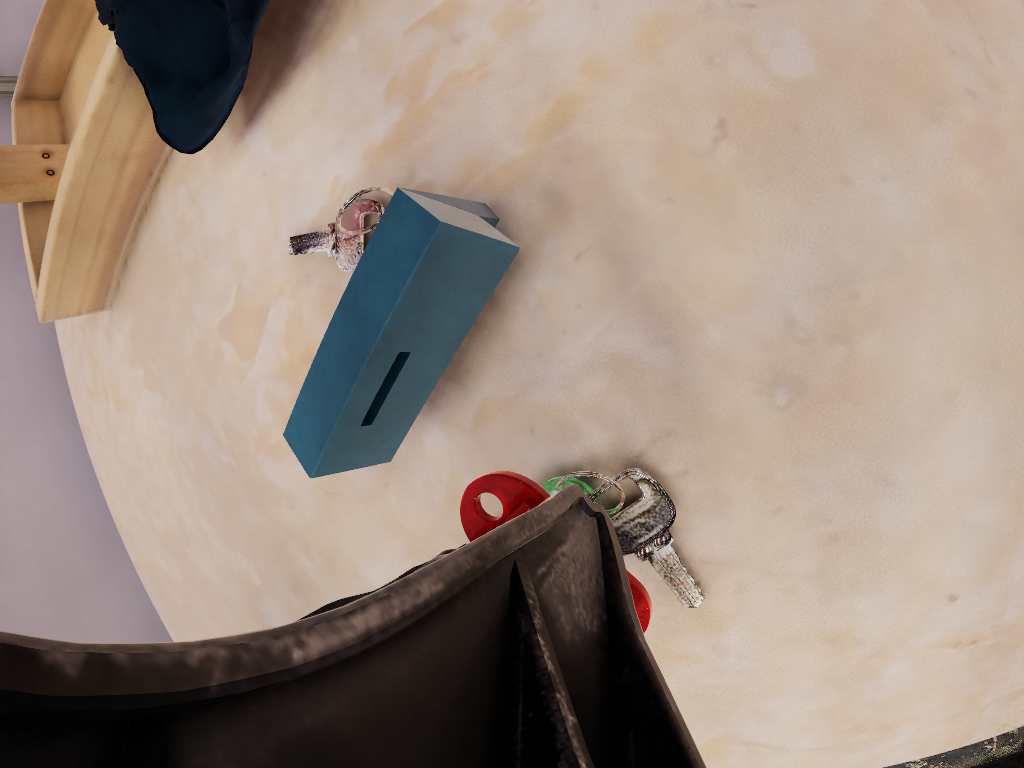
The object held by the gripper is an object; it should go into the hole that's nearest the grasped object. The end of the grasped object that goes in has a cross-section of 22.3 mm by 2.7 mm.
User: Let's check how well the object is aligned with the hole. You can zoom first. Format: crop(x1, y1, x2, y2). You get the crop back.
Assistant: crop(250, 250, 580, 580)
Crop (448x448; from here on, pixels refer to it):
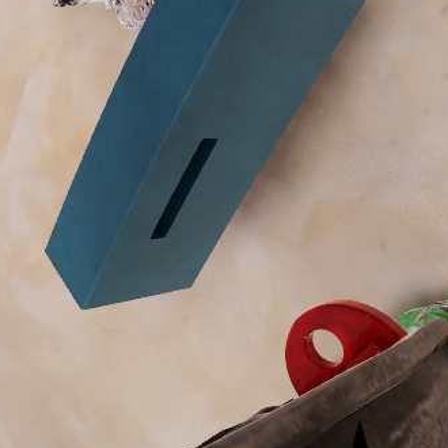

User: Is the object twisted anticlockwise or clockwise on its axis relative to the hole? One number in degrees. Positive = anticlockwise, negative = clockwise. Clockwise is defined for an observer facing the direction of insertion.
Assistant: +2

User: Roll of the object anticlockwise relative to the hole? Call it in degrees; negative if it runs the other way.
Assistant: +2

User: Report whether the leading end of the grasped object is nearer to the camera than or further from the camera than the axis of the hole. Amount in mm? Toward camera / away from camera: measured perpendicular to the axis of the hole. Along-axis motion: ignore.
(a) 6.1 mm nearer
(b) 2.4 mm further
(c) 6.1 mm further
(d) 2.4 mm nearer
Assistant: d

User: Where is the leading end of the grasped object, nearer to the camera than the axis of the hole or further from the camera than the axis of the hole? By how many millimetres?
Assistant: nearer, 2.4 mm

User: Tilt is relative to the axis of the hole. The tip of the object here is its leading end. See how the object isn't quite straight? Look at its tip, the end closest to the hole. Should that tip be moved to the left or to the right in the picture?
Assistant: Right

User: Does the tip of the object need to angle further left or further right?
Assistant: Further right

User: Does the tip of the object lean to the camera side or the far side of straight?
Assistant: It leans to the camera side, by 11°.

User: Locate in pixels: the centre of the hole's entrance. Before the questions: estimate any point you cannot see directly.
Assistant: [182, 190]

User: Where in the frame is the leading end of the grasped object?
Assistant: [299, 317]

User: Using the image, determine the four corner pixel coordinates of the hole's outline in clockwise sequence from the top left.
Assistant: [202, 138], [219, 138], [165, 237], [148, 239]

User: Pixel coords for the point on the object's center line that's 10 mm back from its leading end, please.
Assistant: [344, 362]

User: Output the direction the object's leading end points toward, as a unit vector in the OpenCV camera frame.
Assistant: [-0.71, -0.68, 0.19]

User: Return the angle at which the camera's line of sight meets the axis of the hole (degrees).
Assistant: 58 degrees

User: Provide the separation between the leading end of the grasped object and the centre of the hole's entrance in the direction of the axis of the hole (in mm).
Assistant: 32.8 mm

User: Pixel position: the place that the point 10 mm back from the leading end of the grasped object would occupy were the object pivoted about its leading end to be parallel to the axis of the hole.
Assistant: [341, 363]

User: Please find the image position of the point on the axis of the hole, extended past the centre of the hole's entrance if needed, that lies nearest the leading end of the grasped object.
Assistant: [296, 325]

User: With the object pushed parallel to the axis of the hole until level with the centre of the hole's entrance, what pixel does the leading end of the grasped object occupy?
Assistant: [182, 180]

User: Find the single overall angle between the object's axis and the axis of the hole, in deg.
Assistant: 12 degrees
